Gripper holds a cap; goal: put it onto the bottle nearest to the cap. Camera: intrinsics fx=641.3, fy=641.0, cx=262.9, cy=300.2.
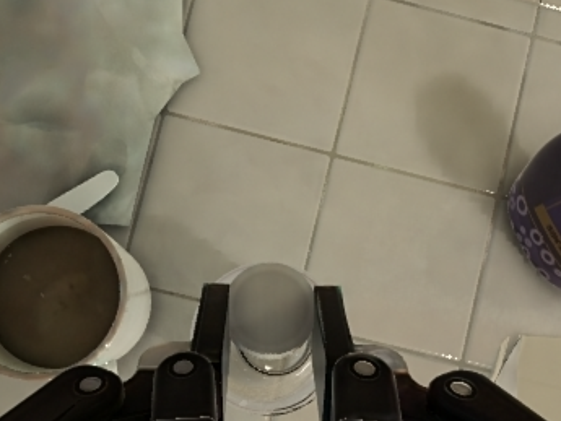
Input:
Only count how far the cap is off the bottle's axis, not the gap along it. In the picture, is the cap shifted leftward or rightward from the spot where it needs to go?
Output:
It's shifted leftward.

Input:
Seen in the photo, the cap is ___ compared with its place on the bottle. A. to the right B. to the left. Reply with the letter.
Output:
B

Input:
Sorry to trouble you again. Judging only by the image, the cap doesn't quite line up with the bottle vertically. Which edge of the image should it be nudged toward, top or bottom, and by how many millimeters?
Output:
Bottom, 6.3 mm

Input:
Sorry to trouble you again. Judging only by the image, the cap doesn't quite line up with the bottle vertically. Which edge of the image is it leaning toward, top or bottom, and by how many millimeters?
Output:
Top, 6.3 mm

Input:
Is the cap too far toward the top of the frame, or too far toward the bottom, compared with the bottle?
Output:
Too far toward the top

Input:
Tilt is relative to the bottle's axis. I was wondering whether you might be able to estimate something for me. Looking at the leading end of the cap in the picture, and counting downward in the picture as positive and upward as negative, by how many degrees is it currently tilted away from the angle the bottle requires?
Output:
+6°

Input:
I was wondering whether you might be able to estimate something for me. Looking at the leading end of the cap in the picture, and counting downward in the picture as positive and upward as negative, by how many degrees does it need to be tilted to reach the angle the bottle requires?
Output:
-6°
